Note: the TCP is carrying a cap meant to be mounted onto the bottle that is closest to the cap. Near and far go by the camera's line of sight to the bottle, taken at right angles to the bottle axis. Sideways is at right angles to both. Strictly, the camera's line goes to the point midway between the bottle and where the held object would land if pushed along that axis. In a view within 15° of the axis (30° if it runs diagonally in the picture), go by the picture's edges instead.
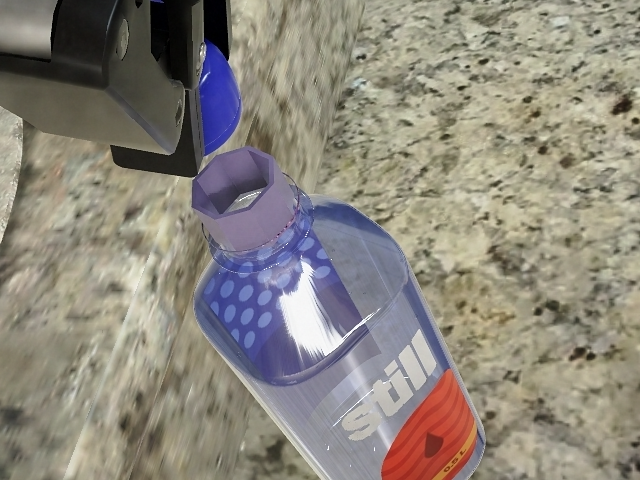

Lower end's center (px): [186, 118]
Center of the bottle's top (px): [232, 181]
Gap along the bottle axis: 21.2 mm
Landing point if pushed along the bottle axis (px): [219, 169]
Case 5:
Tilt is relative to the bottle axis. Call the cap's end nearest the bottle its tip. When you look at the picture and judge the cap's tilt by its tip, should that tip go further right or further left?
The tip should go further right.
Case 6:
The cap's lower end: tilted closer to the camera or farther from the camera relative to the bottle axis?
Farther
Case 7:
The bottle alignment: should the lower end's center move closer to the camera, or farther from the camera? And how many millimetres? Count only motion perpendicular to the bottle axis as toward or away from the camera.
Closer, 7.2 mm
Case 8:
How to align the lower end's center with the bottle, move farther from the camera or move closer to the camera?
Closer
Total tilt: 11.6°
